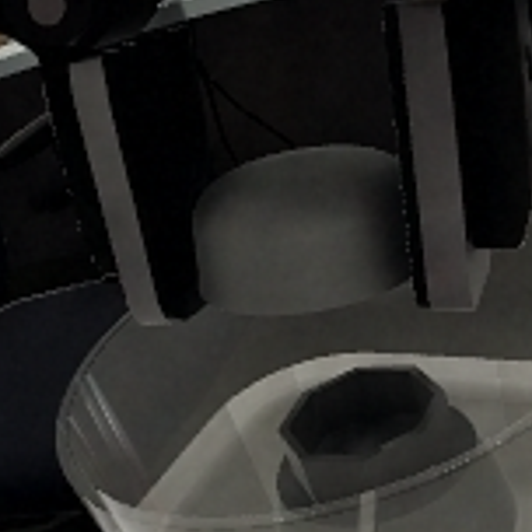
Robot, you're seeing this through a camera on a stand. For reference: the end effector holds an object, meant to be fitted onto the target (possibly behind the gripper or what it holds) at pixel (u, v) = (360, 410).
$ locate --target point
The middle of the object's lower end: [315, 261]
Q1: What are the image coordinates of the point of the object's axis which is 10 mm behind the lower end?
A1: [301, 190]
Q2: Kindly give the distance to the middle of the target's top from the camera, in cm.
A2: 14.4 cm
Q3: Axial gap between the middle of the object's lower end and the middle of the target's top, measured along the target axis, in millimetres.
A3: 25.4 mm
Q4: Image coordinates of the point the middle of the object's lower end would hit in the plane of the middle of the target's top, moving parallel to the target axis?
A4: [364, 416]
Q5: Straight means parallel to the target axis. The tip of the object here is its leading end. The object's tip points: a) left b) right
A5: a
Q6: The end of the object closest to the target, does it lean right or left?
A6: It leans left.
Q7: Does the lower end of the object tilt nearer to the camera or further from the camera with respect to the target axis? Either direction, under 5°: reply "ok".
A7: ok
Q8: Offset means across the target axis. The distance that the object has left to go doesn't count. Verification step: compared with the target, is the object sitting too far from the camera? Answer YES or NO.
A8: NO
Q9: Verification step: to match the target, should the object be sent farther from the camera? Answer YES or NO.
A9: YES
